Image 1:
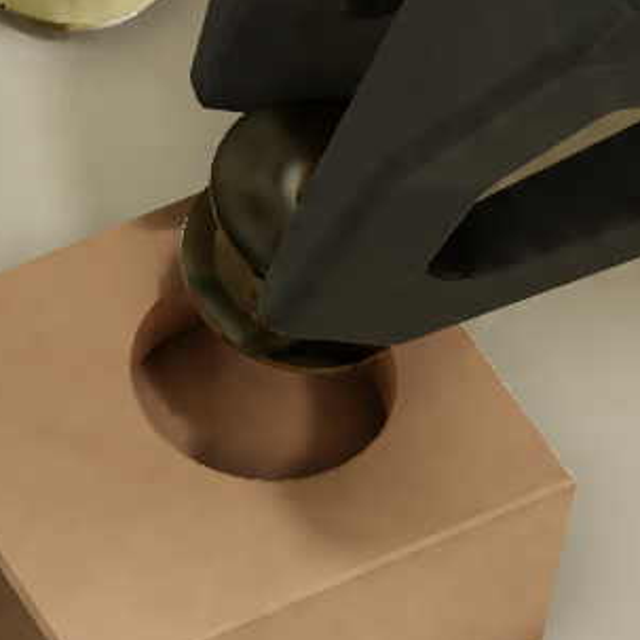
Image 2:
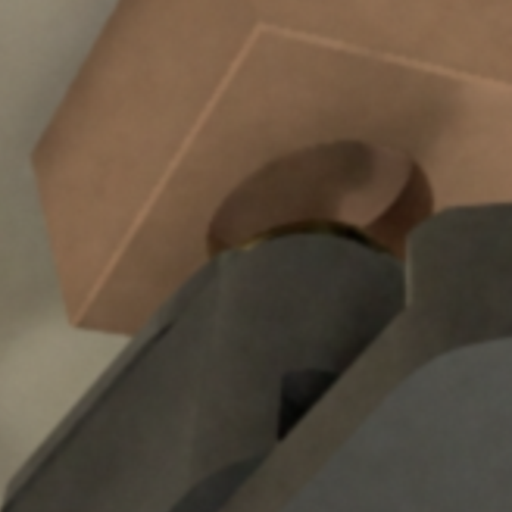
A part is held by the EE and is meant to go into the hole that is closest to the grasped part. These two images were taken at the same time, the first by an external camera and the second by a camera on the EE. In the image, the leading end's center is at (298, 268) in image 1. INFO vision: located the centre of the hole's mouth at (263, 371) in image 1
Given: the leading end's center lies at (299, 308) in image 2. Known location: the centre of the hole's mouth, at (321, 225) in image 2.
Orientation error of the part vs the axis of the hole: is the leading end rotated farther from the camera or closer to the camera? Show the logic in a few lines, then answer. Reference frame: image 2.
If it were straight, the part would be seen about 51° from end-on
It's seen about 42° from end-on
Its back end leans 51 - 42 = 9° closer to the camera, so its leading end points farther from the camera
Answer: farther
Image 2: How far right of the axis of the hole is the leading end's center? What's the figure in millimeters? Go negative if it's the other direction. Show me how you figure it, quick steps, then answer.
Leading end at (299, 308), hole at (321, 225)
Gap along the axis ≈ 9.2 mm
Pushed straight in, it lands at (276, 236)
Its miss has a component of 46.2 px left
Scale that way ≈ 10.42 px/mm
Offset = 46.2 / 10.42 = 4.4 mm
Answer: -4.4
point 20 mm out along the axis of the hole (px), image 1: (287, 225)
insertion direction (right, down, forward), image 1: [-0.08, 0.58, 0.81]
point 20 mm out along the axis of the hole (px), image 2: (376, 385)
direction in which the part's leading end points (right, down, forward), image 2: [-0.28, -0.59, 0.76]
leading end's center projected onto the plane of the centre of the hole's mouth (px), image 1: (287, 335)
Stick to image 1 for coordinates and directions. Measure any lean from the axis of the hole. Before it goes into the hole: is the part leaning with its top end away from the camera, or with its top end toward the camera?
toward
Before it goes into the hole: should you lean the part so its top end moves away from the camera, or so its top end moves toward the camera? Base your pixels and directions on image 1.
away
